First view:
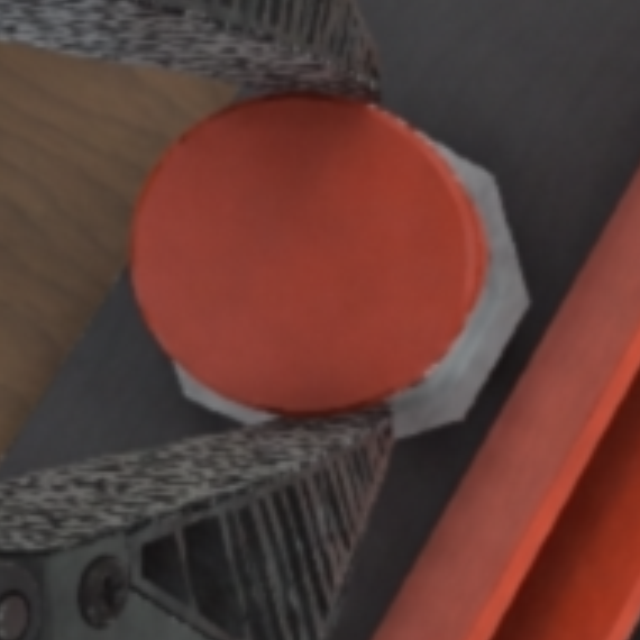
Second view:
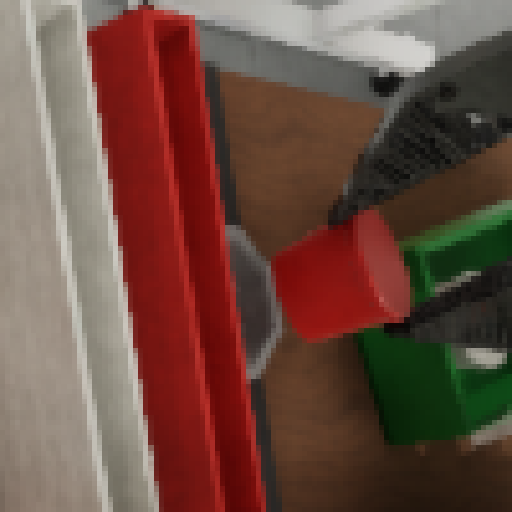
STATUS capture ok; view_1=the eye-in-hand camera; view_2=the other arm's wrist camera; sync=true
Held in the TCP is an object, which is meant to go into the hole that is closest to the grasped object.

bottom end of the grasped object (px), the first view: (371, 254)
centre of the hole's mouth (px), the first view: (347, 280)
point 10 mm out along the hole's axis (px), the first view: (355, 280)
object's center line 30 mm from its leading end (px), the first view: (313, 255)
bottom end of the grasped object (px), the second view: (296, 297)
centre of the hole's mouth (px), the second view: (226, 302)
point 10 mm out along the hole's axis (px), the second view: (247, 297)
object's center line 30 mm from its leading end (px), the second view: (374, 265)
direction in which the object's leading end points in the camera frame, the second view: [-0.89, 0.27, 0.37]
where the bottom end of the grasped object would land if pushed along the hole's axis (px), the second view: (232, 311)
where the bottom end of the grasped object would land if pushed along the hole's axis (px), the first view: (344, 256)
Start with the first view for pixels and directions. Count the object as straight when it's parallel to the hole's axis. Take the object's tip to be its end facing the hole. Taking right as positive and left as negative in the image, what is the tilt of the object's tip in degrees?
21°
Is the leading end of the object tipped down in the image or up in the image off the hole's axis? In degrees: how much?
up, 1 degree
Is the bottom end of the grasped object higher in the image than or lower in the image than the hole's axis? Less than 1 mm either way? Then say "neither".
higher
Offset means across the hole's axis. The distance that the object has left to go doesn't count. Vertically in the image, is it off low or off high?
High
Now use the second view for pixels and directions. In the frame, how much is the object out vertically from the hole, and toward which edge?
3.5 mm, toward the bottom edge
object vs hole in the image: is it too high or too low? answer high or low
low
